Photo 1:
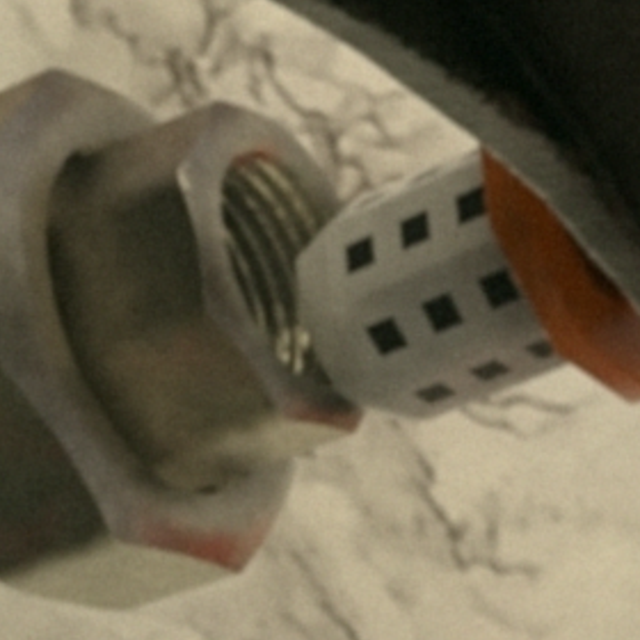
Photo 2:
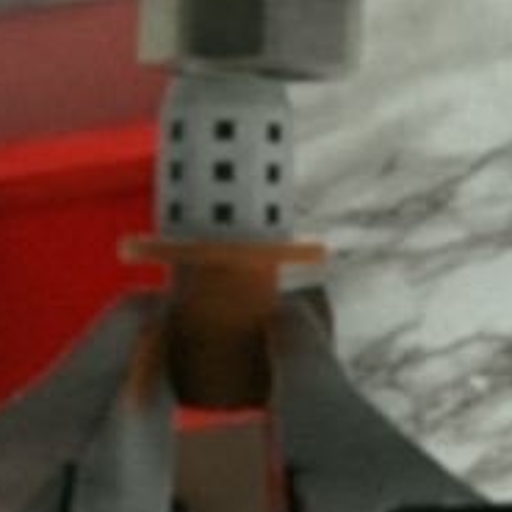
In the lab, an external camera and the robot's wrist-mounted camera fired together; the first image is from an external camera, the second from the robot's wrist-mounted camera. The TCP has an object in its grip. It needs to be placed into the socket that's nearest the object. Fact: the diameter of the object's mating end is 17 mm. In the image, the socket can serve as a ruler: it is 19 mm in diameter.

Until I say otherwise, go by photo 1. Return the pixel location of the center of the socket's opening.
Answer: [297, 264]

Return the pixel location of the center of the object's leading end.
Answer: [350, 328]

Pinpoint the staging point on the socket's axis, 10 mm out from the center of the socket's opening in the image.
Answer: [407, 221]

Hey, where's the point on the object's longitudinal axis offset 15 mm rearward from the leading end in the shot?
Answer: [510, 259]

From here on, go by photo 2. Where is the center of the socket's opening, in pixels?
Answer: [250, 75]

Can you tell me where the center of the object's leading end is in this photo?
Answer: [228, 81]

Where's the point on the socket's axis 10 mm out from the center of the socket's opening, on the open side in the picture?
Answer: [247, 156]

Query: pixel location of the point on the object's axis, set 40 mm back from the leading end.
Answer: [222, 392]

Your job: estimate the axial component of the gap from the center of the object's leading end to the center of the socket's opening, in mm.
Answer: 0.4 mm

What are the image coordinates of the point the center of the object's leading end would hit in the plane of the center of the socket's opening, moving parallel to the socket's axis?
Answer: [228, 78]

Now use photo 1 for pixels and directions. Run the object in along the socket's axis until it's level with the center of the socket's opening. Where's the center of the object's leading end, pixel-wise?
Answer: [345, 329]

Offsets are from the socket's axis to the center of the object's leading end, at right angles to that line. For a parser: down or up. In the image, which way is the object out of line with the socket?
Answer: down

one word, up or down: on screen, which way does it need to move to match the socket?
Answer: up

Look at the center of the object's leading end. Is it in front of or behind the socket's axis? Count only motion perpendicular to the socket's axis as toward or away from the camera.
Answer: Behind

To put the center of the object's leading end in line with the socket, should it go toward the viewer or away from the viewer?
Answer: Toward

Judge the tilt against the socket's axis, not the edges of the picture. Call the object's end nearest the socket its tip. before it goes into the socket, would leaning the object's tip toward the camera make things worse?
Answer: no
